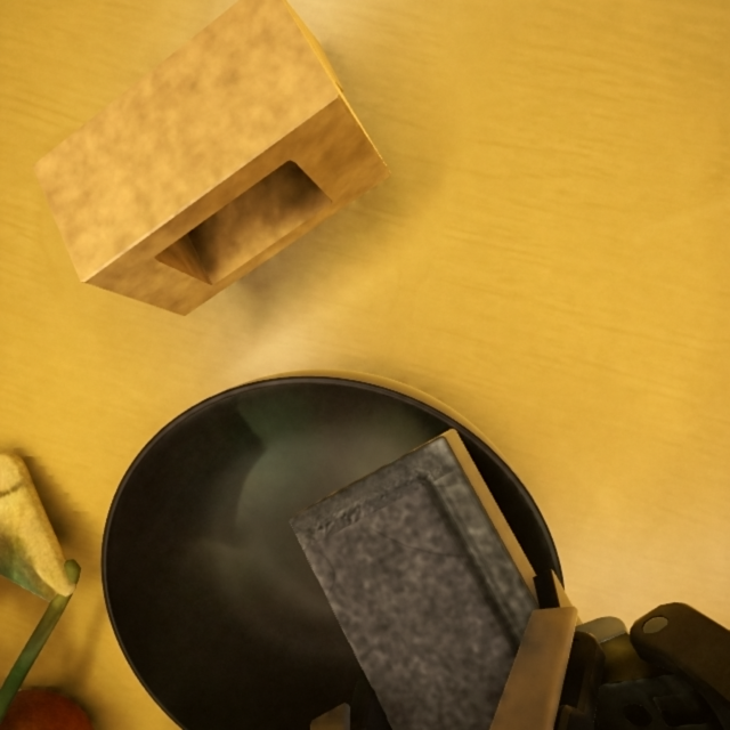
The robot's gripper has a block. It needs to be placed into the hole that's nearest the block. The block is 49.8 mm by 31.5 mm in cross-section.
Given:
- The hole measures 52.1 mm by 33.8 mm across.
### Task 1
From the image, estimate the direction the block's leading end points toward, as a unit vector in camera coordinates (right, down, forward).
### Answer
[-0.47, -0.87, 0.14]
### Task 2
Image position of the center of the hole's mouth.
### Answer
(247, 228)
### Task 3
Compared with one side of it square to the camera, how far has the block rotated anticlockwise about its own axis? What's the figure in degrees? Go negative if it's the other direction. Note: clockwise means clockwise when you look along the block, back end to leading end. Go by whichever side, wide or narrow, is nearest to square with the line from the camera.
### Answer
15
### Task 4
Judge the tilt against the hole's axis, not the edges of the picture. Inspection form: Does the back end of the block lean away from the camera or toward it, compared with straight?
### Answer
The back end leans 7° away from the camera.
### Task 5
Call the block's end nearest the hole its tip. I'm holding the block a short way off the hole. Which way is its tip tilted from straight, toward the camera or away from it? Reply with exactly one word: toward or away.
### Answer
toward
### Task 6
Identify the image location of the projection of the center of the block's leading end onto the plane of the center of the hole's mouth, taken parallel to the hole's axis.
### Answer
(253, 236)
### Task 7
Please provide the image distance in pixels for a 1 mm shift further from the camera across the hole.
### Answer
1.7
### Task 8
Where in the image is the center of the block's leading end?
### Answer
(374, 470)
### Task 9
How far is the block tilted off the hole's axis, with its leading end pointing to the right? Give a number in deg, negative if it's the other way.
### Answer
0
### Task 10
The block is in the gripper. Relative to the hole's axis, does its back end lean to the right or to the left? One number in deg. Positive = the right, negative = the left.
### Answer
0
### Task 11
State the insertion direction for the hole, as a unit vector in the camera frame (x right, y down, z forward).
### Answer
[-0.46, -0.85, 0.26]
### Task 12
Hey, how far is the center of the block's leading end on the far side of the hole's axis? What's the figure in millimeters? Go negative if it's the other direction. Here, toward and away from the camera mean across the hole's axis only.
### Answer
6.0
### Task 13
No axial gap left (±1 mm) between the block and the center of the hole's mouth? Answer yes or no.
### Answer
no
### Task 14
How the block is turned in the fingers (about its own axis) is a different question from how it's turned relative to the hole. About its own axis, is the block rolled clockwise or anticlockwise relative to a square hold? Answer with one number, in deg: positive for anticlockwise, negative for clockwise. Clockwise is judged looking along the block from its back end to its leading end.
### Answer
-1
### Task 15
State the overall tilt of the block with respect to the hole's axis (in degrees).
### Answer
7
